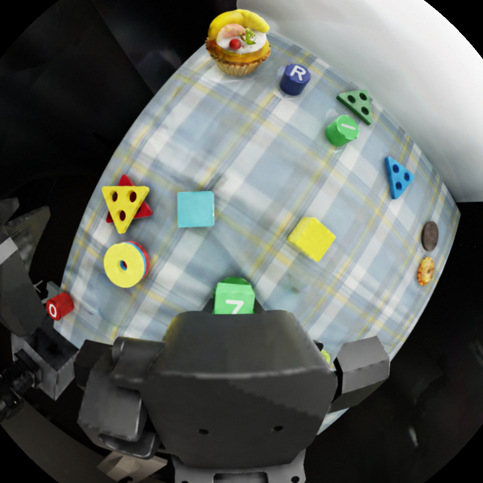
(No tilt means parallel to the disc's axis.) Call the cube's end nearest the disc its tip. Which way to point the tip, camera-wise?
Toward the camera.

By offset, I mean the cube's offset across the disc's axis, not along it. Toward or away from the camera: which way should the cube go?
Away from the camera

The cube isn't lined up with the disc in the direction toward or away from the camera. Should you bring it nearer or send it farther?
Farther
